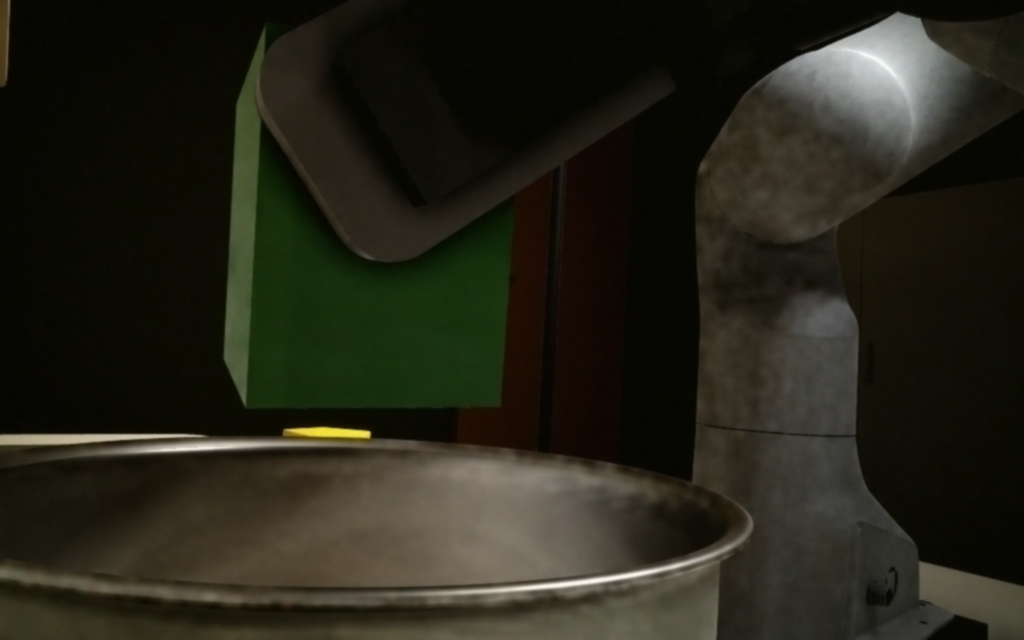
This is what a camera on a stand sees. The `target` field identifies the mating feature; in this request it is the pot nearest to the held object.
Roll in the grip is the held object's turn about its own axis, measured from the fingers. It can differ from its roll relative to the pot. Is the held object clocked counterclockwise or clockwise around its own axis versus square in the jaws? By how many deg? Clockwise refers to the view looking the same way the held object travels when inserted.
Counterclockwise, 2°
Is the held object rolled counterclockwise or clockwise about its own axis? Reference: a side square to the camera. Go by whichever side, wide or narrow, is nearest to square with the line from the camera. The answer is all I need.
Counterclockwise
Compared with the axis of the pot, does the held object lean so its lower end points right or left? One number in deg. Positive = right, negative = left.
1
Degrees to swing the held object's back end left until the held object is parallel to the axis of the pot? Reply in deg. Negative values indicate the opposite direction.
-1
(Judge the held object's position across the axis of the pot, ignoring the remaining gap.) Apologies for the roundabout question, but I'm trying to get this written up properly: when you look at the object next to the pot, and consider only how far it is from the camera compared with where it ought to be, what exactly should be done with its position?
Move it farther from the camera
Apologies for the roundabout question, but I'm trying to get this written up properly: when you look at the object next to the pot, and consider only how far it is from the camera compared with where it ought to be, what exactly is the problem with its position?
It's too close to the camera
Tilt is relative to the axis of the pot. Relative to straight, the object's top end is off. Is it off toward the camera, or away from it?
toward
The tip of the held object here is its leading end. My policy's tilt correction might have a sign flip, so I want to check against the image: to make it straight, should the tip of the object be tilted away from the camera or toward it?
The tip should be tilted toward the camera.
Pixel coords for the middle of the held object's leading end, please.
[343, 379]
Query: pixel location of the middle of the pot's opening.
[358, 477]
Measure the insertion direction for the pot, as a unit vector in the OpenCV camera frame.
[-0.06, 1.00, -0.06]
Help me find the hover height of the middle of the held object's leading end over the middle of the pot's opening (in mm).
16 mm
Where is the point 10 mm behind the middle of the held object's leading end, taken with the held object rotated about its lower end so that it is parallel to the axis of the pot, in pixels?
[349, 300]
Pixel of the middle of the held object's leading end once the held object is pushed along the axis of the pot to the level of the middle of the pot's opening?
[334, 512]
